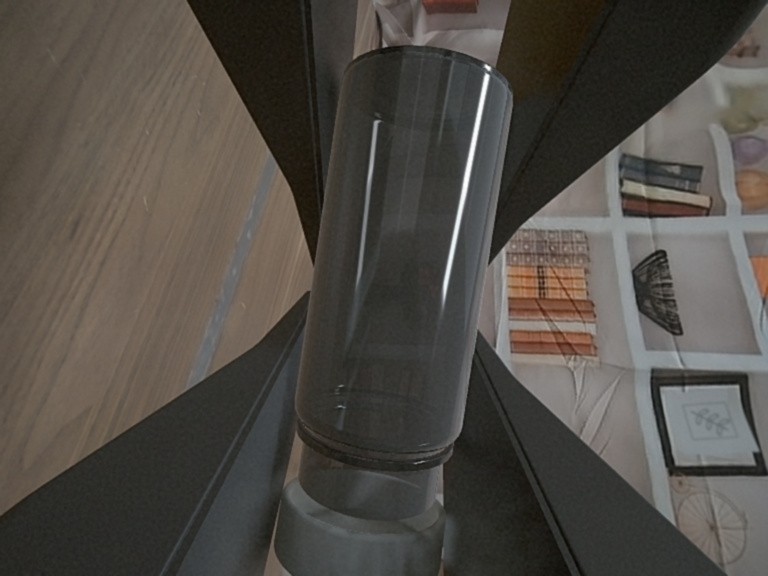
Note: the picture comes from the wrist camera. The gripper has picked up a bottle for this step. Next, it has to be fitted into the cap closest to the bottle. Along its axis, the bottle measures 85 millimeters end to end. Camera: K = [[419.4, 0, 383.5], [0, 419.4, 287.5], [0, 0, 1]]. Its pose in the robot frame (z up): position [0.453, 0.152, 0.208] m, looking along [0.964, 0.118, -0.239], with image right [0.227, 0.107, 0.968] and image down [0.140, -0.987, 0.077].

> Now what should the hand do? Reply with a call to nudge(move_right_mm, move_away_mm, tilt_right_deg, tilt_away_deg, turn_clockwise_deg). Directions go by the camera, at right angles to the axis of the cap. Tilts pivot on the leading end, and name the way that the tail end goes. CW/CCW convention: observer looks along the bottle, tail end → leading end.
nudge(-0.1, 0.1, 0, 8, 0)

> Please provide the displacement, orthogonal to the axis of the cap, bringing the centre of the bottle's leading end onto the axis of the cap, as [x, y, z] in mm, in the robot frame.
[0.0, 0.0, -0.1]

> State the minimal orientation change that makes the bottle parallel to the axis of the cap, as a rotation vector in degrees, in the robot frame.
[-2, 0, -7]

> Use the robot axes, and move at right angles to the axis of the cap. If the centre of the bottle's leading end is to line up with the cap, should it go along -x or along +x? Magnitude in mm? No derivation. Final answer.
0.0 mm

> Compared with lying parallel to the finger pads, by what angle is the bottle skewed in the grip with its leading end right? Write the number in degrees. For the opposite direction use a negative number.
-1

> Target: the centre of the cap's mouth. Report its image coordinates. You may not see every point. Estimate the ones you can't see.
[365, 496]

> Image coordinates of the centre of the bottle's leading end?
[367, 479]

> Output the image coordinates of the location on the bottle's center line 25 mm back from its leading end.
[384, 367]

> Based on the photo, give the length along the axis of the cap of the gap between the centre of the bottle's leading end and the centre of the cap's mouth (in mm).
3.7

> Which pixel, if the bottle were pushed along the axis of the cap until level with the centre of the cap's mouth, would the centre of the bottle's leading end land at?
[365, 496]

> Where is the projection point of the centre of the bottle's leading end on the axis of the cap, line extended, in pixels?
[367, 479]

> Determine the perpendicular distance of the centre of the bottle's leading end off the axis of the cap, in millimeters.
0.1
